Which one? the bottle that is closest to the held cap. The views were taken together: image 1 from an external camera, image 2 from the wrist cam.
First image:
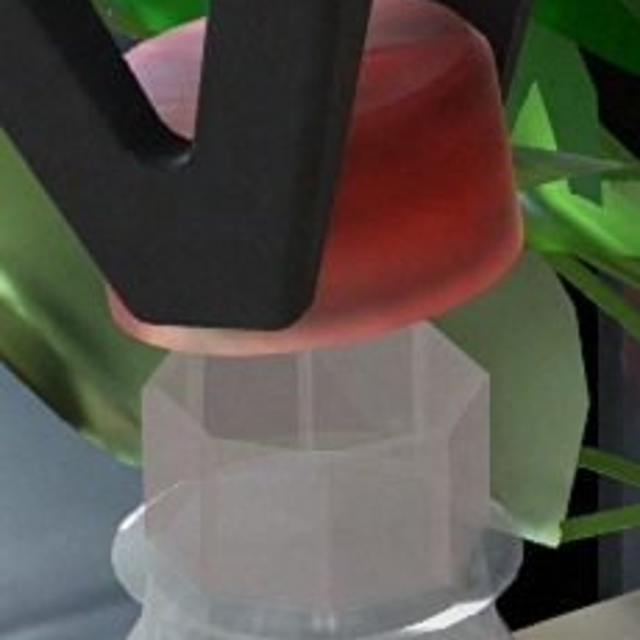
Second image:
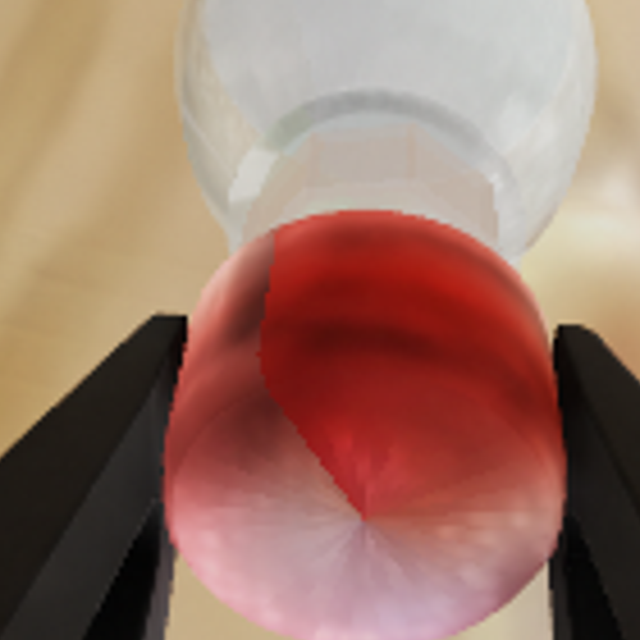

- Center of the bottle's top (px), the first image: [316, 381]
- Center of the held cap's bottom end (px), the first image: [316, 268]
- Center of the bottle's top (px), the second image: [371, 303]
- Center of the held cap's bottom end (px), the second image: [370, 360]
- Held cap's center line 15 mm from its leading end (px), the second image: [366, 496]
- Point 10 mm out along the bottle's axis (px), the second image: [368, 362]
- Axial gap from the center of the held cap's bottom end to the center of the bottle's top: 10.0 mm
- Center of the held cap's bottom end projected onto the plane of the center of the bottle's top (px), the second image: [373, 301]
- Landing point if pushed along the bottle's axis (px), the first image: [318, 382]
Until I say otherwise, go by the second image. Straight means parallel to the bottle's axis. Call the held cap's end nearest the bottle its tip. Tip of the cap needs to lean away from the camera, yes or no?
Yes
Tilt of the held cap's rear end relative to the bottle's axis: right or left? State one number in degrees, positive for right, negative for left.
0.7
